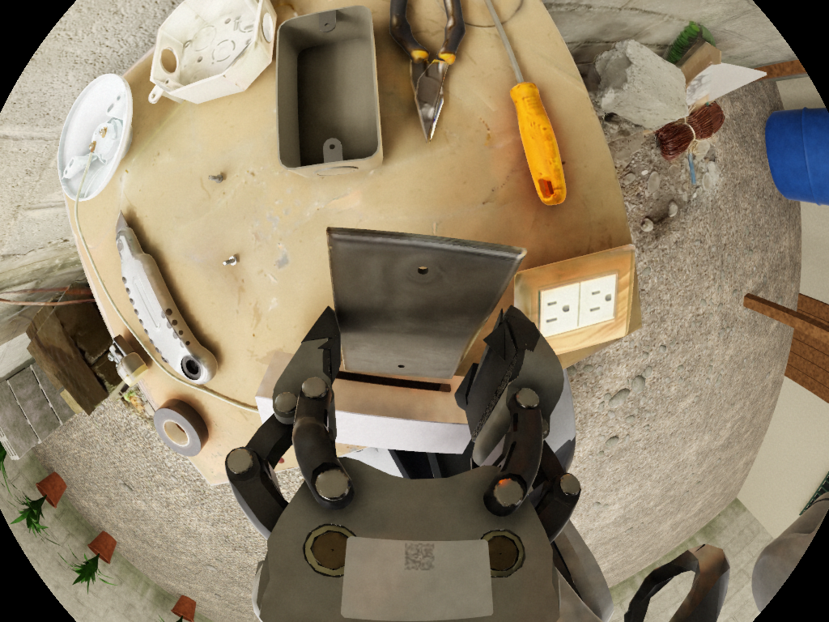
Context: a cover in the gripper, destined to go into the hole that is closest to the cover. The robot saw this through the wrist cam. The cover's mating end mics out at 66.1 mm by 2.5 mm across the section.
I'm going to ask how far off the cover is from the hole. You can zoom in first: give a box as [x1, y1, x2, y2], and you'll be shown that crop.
[250, 190, 540, 480]
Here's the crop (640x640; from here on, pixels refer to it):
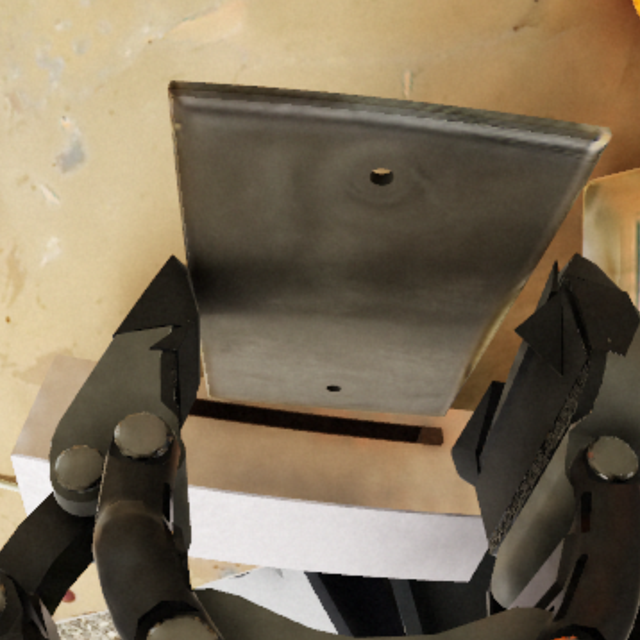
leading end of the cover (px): (327, 405)
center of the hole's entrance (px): (302, 421)
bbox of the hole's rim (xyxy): [178, 397, 423, 443]
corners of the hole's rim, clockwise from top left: (182, 397), (421, 427), (423, 443), (178, 412)
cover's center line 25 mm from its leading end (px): (337, 366)
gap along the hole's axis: 8.6 mm
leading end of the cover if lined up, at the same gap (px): (306, 400)
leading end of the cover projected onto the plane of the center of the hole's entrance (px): (323, 426)
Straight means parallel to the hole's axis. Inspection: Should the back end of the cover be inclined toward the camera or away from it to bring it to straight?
The back end should be inclined 22° away from the camera.
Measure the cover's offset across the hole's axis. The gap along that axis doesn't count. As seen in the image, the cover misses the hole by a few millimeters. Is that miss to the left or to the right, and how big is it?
To the right, 6.0 mm
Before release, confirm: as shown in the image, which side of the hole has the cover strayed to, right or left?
Right
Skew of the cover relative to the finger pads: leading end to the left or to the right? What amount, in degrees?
1° left
